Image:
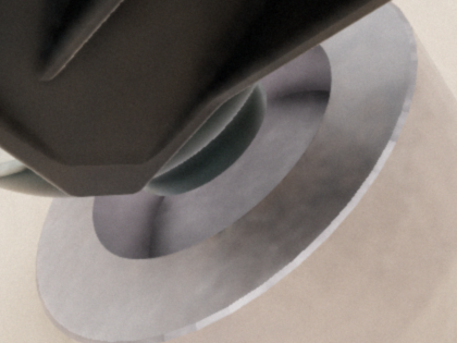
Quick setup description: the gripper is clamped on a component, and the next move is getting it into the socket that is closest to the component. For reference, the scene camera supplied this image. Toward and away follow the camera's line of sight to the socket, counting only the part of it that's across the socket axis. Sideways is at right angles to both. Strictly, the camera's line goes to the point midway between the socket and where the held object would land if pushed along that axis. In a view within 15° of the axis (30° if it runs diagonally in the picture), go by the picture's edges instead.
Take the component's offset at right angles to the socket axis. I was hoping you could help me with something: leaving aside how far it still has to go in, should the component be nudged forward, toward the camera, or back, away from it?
back

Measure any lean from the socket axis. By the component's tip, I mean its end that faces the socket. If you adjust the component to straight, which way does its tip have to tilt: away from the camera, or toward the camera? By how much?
Toward the camera, 5 degrees
